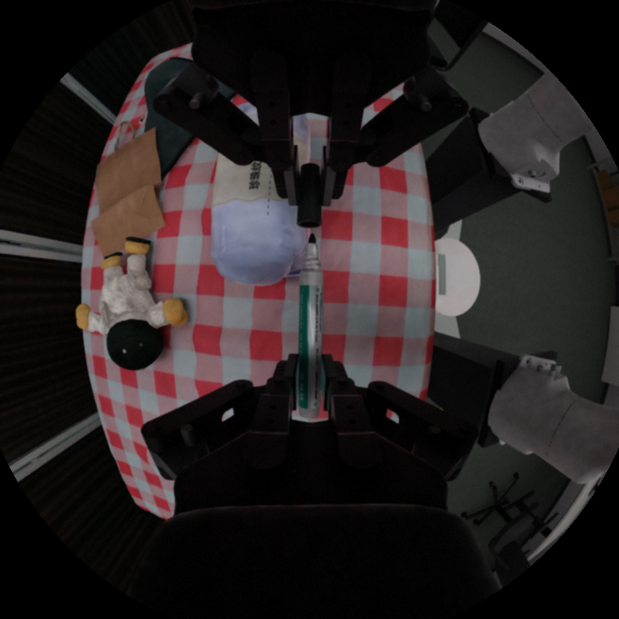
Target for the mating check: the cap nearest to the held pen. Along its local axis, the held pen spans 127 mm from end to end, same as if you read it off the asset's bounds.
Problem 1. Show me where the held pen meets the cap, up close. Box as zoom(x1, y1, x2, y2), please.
zoom(270, 190, 370, 290)
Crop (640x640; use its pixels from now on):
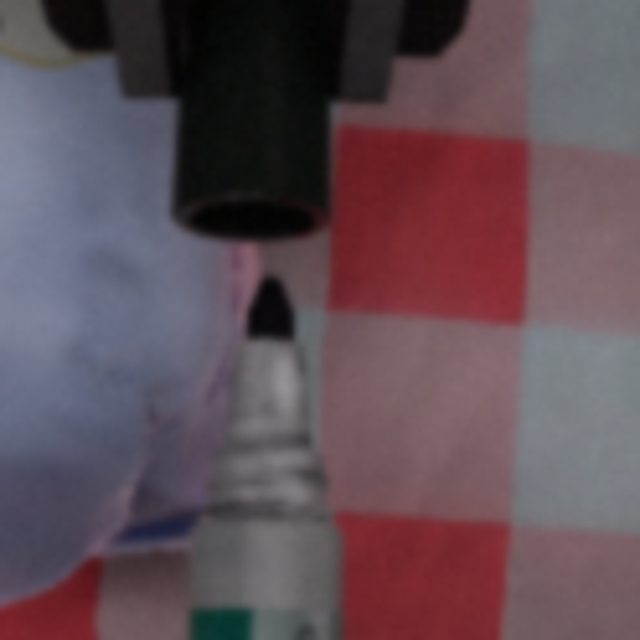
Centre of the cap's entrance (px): (252, 220)
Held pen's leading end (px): (271, 277)
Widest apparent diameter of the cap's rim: 127 px
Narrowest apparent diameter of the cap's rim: 37 px
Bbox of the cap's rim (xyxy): [188, 201, 315, 238]
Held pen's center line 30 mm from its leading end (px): (266, 559)
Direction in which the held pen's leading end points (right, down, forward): [0.02, -1.00, -0.05]
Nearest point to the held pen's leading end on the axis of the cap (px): (251, 258)
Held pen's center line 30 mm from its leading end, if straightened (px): (267, 559)
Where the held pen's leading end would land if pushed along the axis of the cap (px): (271, 240)
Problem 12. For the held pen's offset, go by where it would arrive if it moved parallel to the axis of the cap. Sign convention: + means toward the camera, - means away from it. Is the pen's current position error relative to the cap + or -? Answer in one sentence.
The error is -.
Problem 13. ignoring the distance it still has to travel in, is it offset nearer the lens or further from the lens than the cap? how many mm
further from the lens, 7.2 mm
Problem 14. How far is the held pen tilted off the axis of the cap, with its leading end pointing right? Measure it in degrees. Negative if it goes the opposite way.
0
